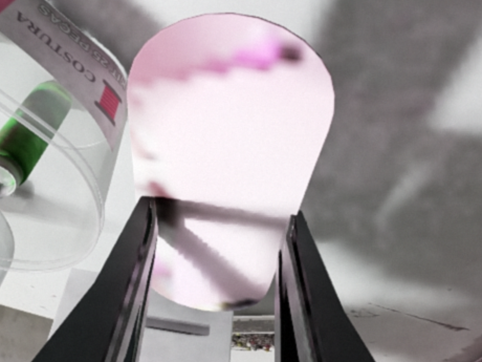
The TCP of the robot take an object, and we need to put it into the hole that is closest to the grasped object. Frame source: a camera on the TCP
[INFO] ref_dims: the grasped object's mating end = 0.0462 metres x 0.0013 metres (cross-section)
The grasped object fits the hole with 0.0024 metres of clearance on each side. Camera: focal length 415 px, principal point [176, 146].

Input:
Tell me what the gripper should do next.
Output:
Tilt the object's rear end 7° nearer to the camera, pivoting on its leading end. Shift the object 19 mm to the left. Then guide it straight in.
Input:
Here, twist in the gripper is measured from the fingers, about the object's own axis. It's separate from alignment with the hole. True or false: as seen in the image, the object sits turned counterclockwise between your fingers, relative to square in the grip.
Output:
False
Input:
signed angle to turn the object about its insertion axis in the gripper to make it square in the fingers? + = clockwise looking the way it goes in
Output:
-3°
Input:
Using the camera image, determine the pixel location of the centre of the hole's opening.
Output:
[155, 322]
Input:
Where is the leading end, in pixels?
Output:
[199, 308]
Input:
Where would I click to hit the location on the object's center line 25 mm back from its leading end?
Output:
[203, 278]
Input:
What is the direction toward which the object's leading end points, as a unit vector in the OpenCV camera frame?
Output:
[-0.02, 0.71, 0.70]
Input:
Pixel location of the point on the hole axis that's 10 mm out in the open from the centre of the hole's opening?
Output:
[155, 316]
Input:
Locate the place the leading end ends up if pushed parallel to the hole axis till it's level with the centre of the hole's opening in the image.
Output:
[195, 326]
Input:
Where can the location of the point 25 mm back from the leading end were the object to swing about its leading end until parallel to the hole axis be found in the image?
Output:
[204, 286]
